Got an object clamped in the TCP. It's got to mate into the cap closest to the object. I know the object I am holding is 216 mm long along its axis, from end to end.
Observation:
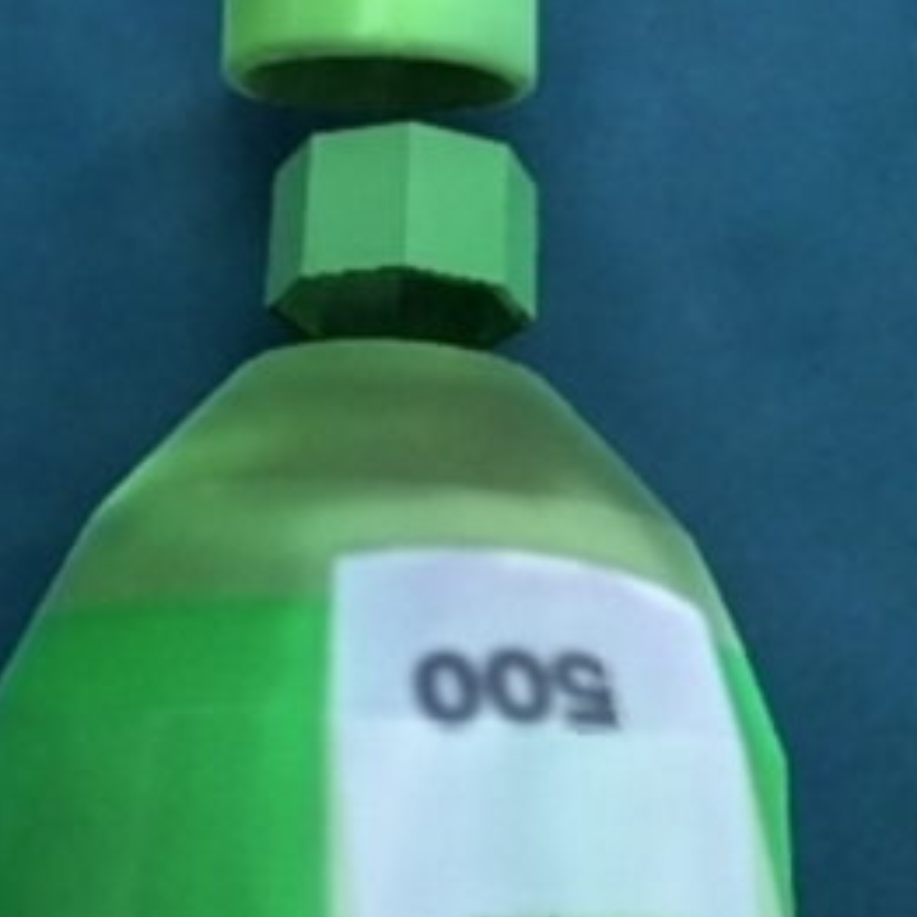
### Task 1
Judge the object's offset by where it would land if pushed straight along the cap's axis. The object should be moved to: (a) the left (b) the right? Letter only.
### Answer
a
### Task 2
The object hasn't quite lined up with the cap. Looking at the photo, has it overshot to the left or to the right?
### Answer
It has overshot to the right.
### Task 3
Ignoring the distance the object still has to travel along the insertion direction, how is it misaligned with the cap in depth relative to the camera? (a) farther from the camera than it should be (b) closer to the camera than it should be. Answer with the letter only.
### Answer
a
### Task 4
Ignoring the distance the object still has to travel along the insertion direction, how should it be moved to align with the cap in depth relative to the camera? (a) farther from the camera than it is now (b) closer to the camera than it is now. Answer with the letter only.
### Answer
b
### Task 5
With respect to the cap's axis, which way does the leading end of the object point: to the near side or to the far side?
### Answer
Far side
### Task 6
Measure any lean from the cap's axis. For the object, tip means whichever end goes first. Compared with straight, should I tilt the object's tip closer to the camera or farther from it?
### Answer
Closer to the camera.
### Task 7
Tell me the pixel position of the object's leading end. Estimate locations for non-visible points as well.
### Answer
(406, 179)
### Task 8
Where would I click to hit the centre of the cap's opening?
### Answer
(378, 84)
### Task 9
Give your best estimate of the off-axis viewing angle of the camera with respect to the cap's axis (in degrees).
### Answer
78 deg
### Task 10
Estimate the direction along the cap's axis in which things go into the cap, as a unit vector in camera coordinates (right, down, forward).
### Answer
[0.04, -0.99, 0.15]
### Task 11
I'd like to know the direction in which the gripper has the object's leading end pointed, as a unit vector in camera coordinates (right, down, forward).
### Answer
[0.05, -0.91, 0.42]
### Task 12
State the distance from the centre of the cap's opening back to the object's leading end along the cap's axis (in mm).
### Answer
8.8 mm
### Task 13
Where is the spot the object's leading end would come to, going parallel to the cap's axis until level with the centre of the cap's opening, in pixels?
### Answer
(409, 93)
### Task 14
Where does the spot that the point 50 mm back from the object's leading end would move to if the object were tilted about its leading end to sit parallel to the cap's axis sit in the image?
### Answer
(387, 703)
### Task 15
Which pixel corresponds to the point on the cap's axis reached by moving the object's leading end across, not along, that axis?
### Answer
(375, 173)
